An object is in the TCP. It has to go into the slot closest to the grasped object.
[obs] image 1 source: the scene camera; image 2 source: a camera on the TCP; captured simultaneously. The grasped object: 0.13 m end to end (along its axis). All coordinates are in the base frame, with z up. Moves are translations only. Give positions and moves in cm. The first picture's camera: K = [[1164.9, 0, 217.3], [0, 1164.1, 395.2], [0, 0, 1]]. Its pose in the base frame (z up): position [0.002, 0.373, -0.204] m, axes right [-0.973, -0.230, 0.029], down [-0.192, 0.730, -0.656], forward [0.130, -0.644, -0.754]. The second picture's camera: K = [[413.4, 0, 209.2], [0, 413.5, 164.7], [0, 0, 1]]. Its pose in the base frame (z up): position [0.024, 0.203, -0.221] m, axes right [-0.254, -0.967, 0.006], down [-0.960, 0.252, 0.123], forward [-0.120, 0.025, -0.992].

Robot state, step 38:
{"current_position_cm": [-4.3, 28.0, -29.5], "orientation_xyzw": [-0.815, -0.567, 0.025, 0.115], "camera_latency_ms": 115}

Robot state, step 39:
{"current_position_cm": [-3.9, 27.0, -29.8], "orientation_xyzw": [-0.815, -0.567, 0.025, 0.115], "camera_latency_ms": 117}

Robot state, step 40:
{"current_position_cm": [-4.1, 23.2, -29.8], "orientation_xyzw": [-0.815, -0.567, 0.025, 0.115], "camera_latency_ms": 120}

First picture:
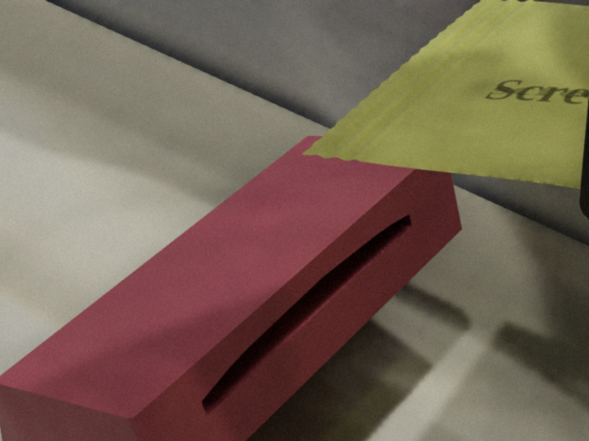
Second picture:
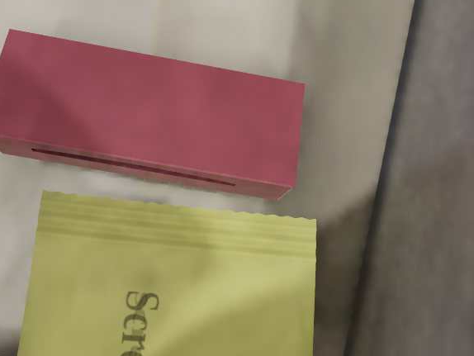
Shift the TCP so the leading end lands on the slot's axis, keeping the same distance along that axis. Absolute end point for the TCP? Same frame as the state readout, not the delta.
[-4.7, 25.3, -32.9]
